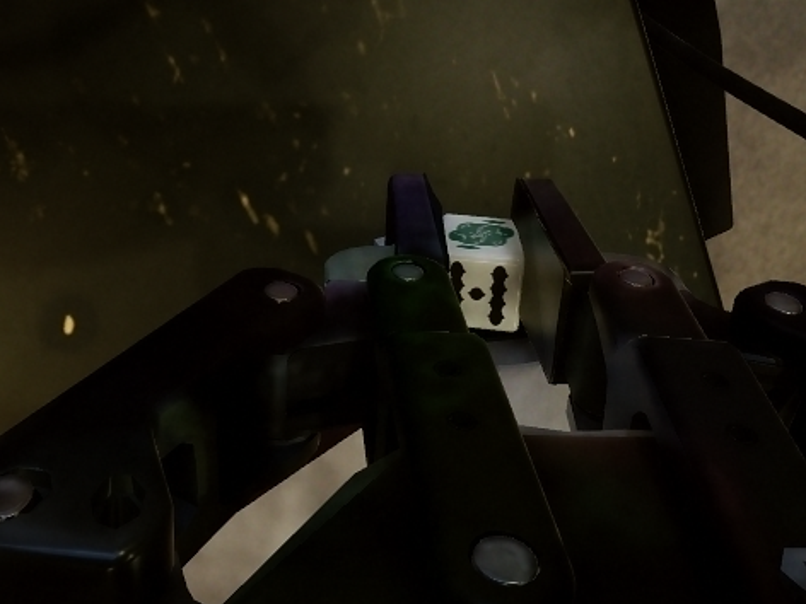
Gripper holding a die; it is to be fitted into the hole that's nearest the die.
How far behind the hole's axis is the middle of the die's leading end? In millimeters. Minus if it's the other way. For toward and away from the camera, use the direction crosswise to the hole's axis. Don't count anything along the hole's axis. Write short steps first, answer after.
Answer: Leading end at (476, 307), hole at (474, 319)
Gap along the axis ≈ 4.6 mm
Pushed straight in, it lands at (474, 328)
Its miss has a component of 9.3 px toward the viewer
Scale that way ≈ 2.04 px/mm
Offset = 9.3 / 2.04 = 4.6 mm
Answer: -4.6

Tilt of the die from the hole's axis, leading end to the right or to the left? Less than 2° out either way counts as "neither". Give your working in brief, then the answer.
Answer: Leading end at (476, 307)
10 mm back along its center line: (480, 262)
If it were straight, that would be at (479, 258)
The difference has a component of 1.2 px to the right
At about 5.41 px/mm, that's 1.2 / 5.41 = 0.2 mm
Its back end leans asin(0.2 / 10) = 1° that way, so its leading end points to the left
Answer: neither

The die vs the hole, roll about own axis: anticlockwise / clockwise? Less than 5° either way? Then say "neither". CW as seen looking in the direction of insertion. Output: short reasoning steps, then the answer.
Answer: Across its leading end, its midline runs from (434, 302) to (518, 311)
Matched to the hole, that would run from (437, 312) to (514, 301)
So it's rolled about 26° clockwise
Answer: Clockwise

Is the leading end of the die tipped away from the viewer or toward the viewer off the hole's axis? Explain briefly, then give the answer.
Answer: Leading end at (476, 307)
10 mm back along its center line: (480, 262)
If it were straight, that would be at (479, 258)
The difference has a component of 3.2 px toward the viewer
At about 1.78 px/mm, that's 3.2 / 1.78 = 1.8 mm
Its back end leans asin(1.8 / 10) = 10° that way, so its leading end points away from the viewer
Answer: Away

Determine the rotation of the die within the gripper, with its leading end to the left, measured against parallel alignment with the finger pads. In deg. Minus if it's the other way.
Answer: -2

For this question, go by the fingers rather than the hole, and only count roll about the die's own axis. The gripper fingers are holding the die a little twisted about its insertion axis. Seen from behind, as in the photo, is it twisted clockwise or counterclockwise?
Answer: Clockwise

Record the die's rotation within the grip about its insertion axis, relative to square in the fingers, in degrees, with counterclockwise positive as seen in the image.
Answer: -11°
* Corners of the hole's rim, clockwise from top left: (418, 306), (495, 299), (534, 333), (450, 341)
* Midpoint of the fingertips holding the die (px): (467, 222)
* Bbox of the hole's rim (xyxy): [418, 299, 534, 341]
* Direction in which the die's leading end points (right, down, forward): [0.01, 0.89, 0.46]
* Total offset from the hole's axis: 4.6 mm
